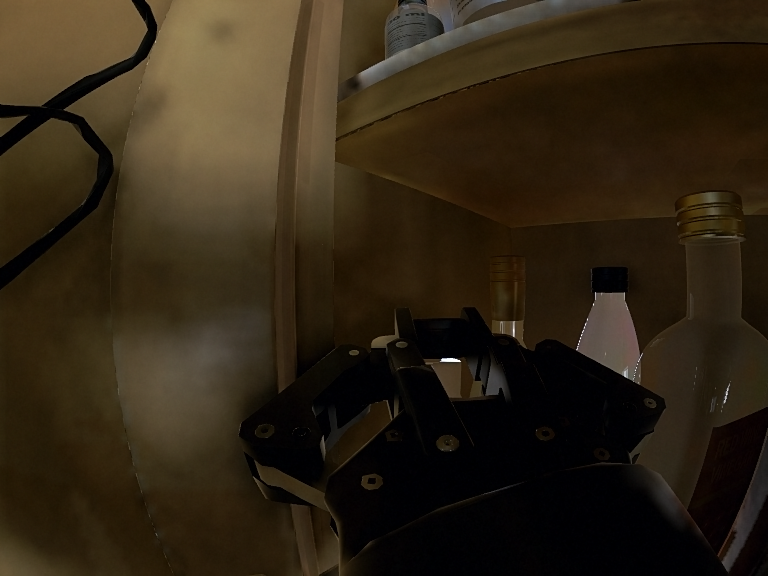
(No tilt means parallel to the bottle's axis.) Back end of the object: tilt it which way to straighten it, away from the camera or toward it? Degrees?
Toward the camera, 8°
